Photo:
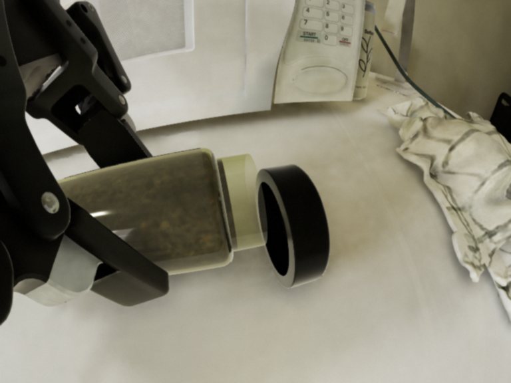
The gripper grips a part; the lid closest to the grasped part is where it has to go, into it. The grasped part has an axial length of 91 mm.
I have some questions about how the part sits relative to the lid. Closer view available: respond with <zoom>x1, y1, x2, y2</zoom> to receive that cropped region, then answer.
<zoom>20, 50, 300, 330</zoom>
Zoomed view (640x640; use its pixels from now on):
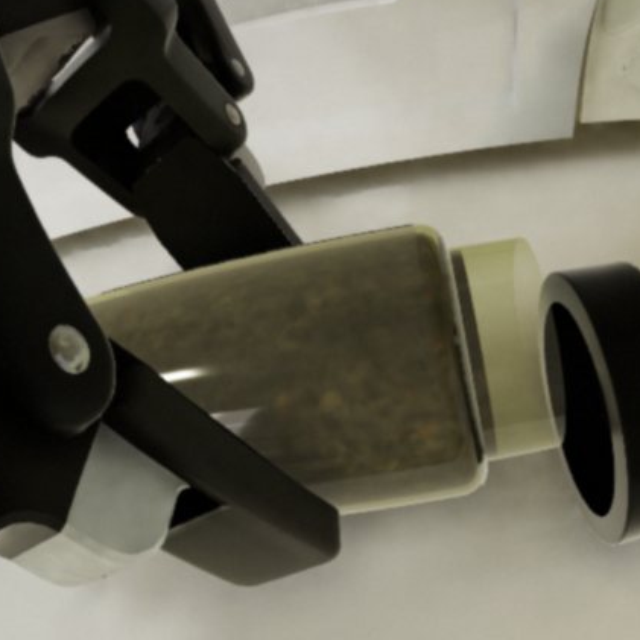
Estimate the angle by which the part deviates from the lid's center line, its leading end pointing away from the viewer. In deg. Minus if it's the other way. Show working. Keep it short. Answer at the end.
If it were straight, the part would be seen about 79° from end-on
It's seen about 81° from end-on
Its back end leans 81 - 79 = 2° away from the viewer, so its leading end points toward the viewer
=> -2
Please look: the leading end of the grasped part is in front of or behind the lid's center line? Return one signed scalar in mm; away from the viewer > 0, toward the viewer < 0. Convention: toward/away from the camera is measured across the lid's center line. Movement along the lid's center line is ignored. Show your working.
Leading end at (536,342), lid at (574,410)
Gap along the axis ≈ 3.3 mm
Pushed straight in, it lands at (555,338)
Its miss has a component of 3.4 px away from the viewer
Scale that way ≈ 1.42 px/mm
Offset = 3.4 / 1.42 = 2.4 mm
=> +2.4
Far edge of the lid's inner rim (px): (551,408)
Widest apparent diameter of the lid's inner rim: 220 px
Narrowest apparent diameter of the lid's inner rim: 53 px
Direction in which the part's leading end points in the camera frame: [0.97, -0.17, 0.17]
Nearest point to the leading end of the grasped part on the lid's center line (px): (553,415)
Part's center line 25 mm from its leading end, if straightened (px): (384,370)
